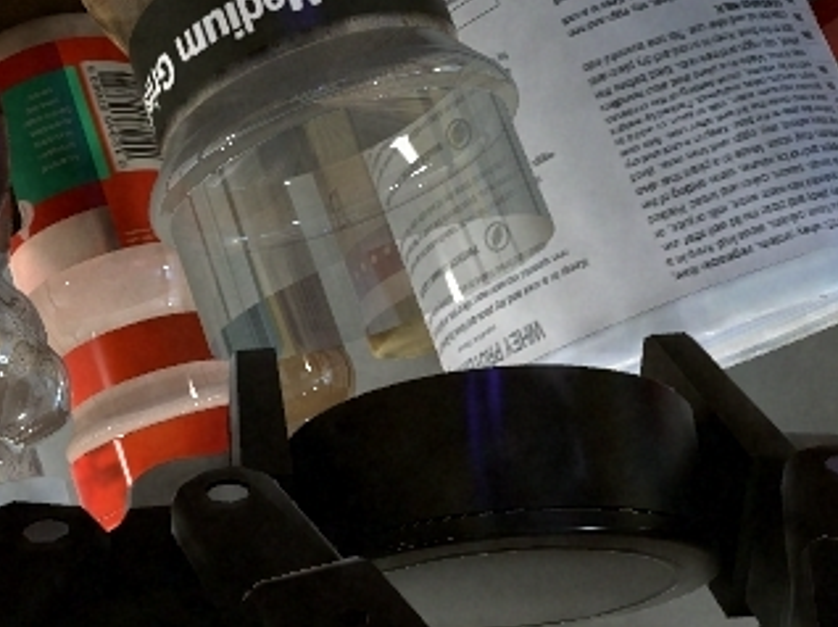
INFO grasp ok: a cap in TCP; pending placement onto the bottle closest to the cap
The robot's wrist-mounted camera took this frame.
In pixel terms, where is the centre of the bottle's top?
(338, 178)

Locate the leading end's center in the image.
(482, 446)

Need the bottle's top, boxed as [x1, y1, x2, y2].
[153, 76, 521, 259]

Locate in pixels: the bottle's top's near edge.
(309, 110)

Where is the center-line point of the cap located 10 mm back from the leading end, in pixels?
(491, 521)

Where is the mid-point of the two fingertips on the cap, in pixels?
(455, 397)

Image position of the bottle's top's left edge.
(161, 247)

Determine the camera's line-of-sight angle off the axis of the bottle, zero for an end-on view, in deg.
71

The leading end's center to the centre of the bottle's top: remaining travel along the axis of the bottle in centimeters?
4.01 cm

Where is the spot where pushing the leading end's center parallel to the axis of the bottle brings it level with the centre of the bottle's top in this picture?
(377, 169)

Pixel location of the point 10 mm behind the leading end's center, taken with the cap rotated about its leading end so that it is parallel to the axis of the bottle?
(510, 520)

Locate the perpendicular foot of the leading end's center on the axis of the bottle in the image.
(442, 459)

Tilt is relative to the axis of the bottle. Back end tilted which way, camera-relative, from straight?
Toward the camera.

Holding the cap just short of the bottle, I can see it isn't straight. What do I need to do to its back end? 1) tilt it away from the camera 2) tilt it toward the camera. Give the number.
1

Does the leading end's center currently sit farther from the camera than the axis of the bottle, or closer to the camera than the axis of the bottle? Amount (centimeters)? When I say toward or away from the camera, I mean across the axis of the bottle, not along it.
0.23 cm farther

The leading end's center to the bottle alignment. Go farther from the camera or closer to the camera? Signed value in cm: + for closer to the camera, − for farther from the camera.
0.23

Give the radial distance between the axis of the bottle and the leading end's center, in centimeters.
0.58
